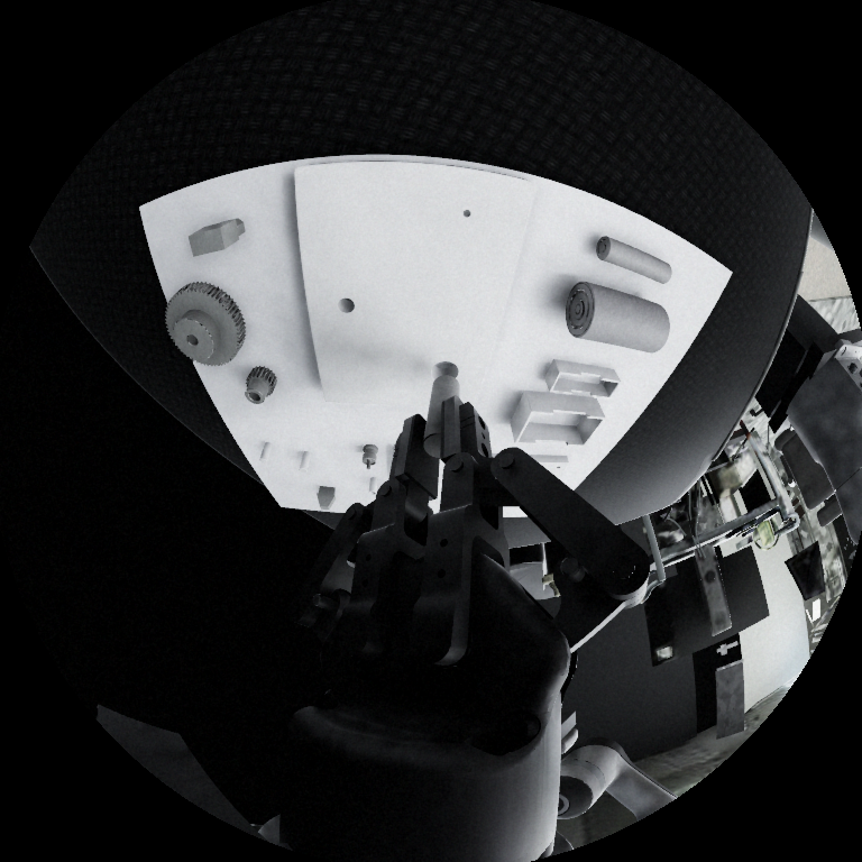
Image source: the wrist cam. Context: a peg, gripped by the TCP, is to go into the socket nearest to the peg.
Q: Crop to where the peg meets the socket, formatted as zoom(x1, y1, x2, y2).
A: zoom(370, 340, 520, 490)
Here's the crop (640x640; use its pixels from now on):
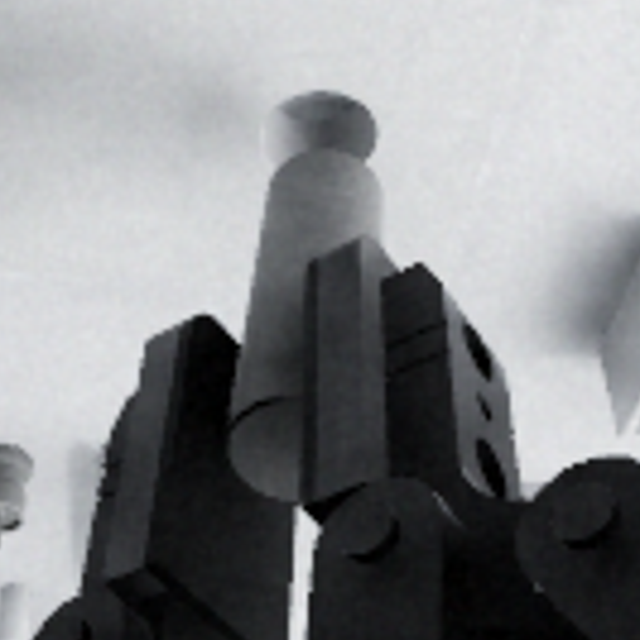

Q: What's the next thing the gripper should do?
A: Swing the peg's rear end 5 degrees right and 11 degrees farther from the camera, pivoting on its leading end. Shift the peg 3.6 mm farther from the camera. Then slide it straight in.

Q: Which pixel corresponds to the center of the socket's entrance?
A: (318, 137)

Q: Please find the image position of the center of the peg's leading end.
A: (325, 197)

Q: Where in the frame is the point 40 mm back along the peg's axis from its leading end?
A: (304, 396)

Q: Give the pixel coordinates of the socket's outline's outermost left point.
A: (260, 141)

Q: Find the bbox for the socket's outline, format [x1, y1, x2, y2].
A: [260, 92, 377, 179]

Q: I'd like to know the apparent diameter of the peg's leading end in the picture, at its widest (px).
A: 117 px

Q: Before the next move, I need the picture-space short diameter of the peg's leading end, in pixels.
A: 97 px

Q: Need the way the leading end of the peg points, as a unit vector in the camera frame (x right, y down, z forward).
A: [0.10, -0.66, 0.75]

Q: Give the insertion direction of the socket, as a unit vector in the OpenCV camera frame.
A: [-0.02, -0.79, 0.62]

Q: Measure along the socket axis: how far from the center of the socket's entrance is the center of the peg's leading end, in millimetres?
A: 16.6 mm

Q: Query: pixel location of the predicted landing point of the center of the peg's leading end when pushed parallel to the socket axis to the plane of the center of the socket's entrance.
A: (319, 117)

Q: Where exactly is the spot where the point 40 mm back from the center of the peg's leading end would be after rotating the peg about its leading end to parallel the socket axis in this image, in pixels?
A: (343, 441)

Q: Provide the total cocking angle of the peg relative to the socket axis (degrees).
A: 12 degrees
